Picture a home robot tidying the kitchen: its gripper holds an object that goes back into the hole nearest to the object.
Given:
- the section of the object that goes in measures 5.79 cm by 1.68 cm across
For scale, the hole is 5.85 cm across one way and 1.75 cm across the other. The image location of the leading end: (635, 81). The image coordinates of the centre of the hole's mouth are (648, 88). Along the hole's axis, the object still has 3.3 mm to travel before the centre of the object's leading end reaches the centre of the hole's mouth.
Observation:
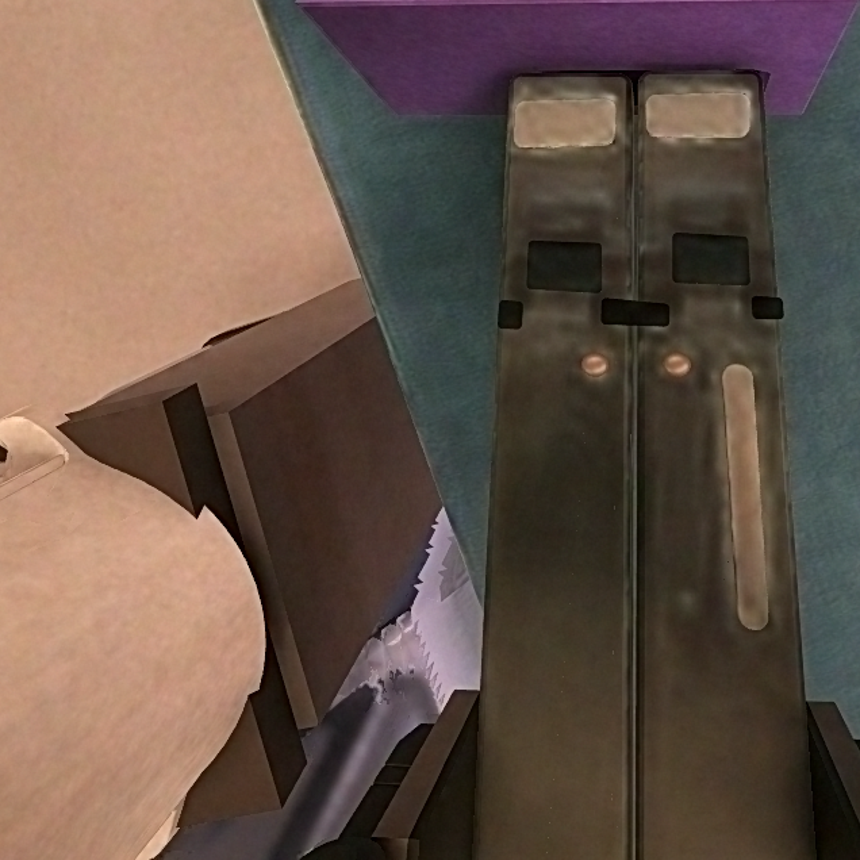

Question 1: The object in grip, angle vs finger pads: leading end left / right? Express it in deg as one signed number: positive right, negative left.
+1
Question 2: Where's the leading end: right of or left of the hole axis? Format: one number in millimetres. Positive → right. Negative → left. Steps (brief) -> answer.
Leading end at (635, 81), hole at (648, 88)
Gap along the axis ≈ 3.3 mm
Pushed straight in, it lands at (635, 69)
Its miss has a component of 13.6 px left
Scale that way ≈ 4.06 px/mm
Offset = 13.6 / 4.06 = 3.3 mm
Answer: -3.3
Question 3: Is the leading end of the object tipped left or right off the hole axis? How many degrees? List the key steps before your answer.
Leading end at (635, 81)
50 mm back along its center line: (634, 297)
If it were straight, that would be at (631, 293)
The difference has a component of 3.2 px right
At about 4.76 px/mm, that's 3.2 / 4.76 = 0.7 mm
Its rear end leans asin(0.7 / 50) = 1° that way, so its leading end points left
Answer: Left, 1°
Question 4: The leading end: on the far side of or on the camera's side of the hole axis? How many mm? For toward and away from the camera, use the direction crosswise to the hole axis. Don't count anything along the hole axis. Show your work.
Leading end at (635, 81), hole at (648, 88)
Gap along the axis ≈ 3.3 mm
Pushed straight in, it lands at (635, 69)
Its miss has a component of 19.2 px towards the camera
Scale that way ≈ 2.13 px/mm
Offset = 19.2 / 2.13 = 9.0 mm
Answer: Camera's side, 9.0 mm
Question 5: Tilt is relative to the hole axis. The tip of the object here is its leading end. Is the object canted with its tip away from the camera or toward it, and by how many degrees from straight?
Tip toward the camera, 8°
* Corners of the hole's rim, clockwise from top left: (528, 71), (772, 69), (759, 105), (540, 105)
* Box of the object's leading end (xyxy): [510, 66, 761, 94]
